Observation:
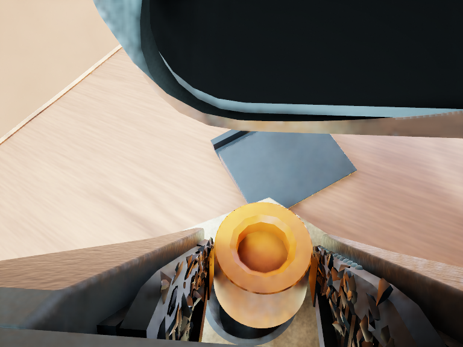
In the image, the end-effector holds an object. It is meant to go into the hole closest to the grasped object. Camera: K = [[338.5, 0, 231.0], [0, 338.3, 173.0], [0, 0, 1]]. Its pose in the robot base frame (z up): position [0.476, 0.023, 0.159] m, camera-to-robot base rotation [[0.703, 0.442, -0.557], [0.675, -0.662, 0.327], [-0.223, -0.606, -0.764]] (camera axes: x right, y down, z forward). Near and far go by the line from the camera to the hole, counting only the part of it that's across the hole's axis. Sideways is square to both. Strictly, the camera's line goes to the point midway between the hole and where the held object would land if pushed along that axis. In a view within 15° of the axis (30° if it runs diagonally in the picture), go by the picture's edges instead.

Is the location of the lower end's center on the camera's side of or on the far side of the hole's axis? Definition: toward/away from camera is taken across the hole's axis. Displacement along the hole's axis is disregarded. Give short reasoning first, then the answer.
Lower end at (259, 278), hole at (249, 291)
Gap along the axis ≈ 13.2 mm
Pushed straight in, it lands at (265, 292)
Its miss has a component of 7.7 px towards the camera
Scale that way ≈ 2.79 px/mm
Offset = 7.7 / 2.79 = 2.8 mm
=> camera's side
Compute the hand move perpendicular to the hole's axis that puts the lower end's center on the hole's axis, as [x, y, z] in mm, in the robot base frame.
[-4.6, -3.6, 0.0]
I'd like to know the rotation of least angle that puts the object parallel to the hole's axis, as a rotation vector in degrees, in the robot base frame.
[5, -10, 0]
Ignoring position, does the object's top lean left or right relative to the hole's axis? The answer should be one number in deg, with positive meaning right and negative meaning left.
8
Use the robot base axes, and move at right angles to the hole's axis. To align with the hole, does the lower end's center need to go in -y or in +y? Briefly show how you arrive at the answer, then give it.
Move right ≈ -5.1 mm, along [0.39, 0.92, 0.00]
Move away from the camera ≈ 2.8 mm, along [-0.92, 0.39, 0.00]
y: -5.1 × 0.92 + 2.8 × 0.39 = -3.6 mm
=> -y
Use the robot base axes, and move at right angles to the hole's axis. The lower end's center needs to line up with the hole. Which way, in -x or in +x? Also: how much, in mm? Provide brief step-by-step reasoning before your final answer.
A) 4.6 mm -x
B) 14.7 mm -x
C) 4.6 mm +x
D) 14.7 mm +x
Move right ≈ -5.1 mm, along [0.39, 0.92, 0.00]
Move away from the camera ≈ 2.8 mm, along [-0.92, 0.39, 0.00]
x: -5.1 × 0.39 + 2.8 × -0.92 = -4.6 mm
=> A
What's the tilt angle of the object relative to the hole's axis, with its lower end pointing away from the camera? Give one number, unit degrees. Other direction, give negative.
8
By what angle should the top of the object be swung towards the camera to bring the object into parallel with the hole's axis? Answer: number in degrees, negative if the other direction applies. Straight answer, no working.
-8
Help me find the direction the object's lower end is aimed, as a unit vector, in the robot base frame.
[-0.18, -0.08, -0.98]
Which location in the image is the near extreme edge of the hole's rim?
(269, 333)
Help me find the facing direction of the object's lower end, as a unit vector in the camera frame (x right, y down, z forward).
[0.04, 0.57, 0.82]
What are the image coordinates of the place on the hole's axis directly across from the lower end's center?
(242, 278)
